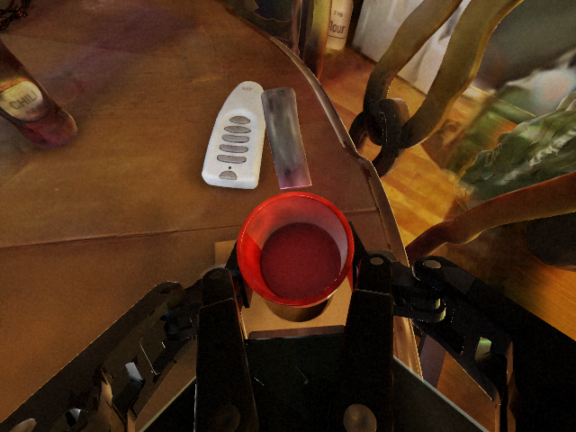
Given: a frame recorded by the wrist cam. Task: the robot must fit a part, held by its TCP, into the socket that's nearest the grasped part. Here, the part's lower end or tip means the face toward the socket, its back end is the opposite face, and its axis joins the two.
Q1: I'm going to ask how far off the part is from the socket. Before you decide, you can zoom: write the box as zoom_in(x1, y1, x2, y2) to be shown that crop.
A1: zoom_in(210, 210, 370, 370)
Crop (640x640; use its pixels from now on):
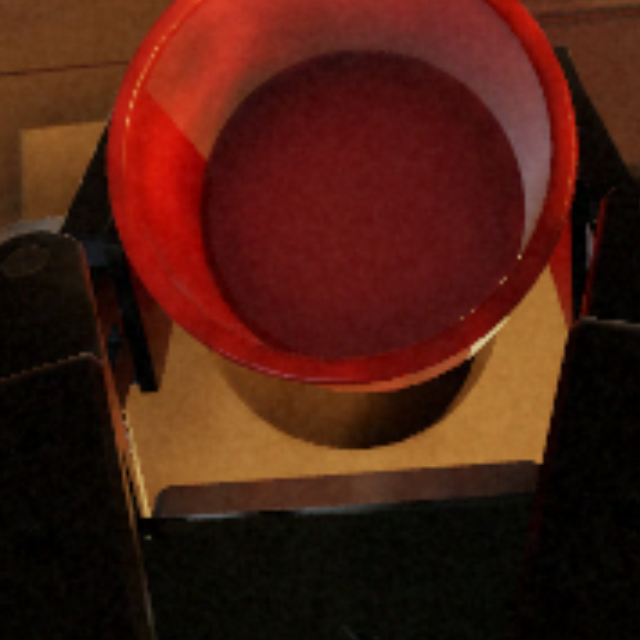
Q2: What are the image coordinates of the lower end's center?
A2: x=360, y=206
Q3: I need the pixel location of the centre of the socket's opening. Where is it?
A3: x=350, y=285
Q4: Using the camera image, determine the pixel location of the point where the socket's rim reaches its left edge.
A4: x=197, y=284
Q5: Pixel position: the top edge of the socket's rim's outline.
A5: x=347, y=142
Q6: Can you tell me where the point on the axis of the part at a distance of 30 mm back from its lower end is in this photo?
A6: x=339, y=148
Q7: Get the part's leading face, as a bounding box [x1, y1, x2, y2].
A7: [189, 43, 539, 392]
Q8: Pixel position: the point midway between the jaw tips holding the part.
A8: x=352, y=123
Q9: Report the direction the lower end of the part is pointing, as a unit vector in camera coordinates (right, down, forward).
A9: [0.12, 0.39, 0.91]
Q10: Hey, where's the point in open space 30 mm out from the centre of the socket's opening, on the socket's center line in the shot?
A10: x=366, y=241
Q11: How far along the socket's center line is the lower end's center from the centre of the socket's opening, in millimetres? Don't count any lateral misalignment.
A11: Can't tell exactly from nearly end-on: about 32 to 50 mm. A side view would settle it.
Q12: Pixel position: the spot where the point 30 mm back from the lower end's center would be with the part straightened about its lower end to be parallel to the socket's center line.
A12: x=383, y=131
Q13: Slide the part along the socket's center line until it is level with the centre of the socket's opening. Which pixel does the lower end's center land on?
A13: x=342, y=266
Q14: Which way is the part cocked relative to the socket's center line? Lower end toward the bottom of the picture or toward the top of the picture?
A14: Up
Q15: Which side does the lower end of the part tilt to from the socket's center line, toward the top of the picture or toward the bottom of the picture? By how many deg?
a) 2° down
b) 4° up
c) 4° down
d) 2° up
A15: b
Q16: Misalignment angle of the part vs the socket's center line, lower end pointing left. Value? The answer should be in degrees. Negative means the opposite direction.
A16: -10
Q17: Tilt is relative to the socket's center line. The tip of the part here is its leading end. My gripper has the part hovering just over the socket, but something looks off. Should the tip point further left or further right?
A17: Further left.
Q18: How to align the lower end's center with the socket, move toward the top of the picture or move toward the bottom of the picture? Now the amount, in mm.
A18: Down, 3.4 mm
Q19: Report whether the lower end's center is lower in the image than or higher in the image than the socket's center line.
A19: Higher
